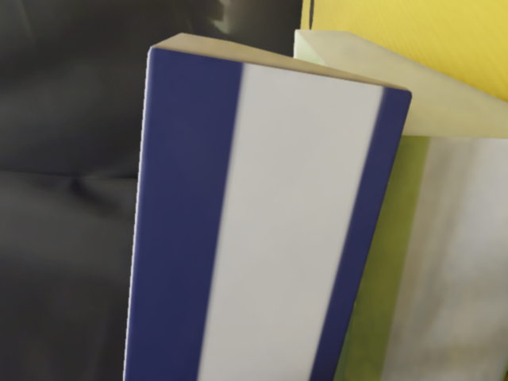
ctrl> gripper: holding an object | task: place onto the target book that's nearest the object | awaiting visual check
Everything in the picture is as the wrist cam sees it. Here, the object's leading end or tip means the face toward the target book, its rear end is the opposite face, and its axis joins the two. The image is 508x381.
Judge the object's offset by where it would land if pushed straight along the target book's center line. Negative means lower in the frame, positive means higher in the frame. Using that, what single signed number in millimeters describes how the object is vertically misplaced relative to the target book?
-13.4 mm

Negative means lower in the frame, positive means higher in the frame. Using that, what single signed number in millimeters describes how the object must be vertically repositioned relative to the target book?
+13.4 mm

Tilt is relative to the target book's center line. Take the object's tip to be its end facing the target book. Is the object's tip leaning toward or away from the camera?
It's leaning away from the camera.

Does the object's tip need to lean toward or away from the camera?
It needs to lean toward the camera.

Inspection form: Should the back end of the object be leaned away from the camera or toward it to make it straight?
The back end should be leaned 12° away from the camera.

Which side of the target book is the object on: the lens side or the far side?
the lens side

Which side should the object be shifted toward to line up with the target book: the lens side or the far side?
the far side

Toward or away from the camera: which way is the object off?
Toward the camera

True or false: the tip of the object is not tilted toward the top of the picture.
True
